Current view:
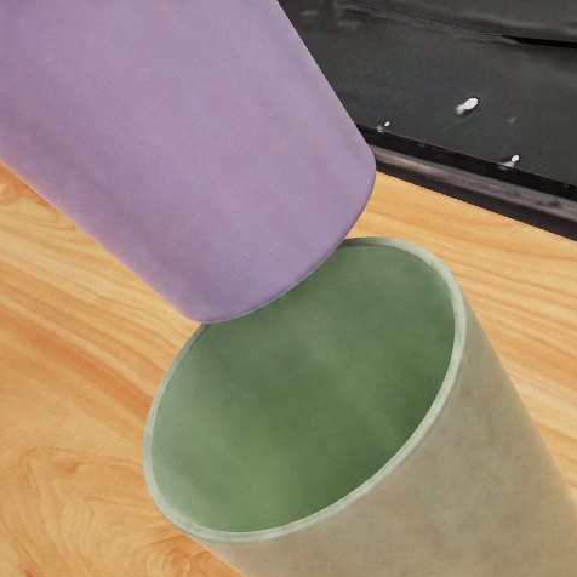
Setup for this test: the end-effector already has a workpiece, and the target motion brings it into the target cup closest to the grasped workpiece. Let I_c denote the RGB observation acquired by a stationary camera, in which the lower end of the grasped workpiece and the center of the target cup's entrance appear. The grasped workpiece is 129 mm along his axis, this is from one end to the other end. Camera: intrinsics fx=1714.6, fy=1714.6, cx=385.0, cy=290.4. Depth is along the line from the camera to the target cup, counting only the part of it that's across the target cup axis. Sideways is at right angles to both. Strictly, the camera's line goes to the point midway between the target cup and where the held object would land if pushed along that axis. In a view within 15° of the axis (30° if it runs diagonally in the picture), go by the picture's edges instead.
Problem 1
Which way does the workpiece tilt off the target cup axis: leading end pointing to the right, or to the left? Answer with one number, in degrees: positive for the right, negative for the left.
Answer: 1
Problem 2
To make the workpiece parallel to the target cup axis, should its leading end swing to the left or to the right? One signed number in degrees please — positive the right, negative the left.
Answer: -1
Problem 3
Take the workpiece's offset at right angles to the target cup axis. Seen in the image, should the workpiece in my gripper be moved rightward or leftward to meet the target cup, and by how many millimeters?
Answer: Leftward, 18.9 mm
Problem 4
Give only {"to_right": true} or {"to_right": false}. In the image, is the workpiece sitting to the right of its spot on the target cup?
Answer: {"to_right": true}
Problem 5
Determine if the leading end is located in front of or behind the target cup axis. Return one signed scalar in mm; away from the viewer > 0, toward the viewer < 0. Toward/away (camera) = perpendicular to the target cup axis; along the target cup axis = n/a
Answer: 32.5
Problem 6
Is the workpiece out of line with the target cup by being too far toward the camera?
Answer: No
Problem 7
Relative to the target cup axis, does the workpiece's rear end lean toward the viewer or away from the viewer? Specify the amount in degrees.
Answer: away, 10°
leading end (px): [278, 234]
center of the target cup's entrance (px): [297, 380]
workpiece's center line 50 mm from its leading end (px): [148, 84]
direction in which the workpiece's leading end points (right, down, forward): [0.57, 0.67, 0.47]
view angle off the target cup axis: 51°
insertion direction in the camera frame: [0.48, 0.62, 0.62]
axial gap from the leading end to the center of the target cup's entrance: 12.6 mm
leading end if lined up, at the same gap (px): [269, 348]
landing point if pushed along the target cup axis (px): [304, 266]
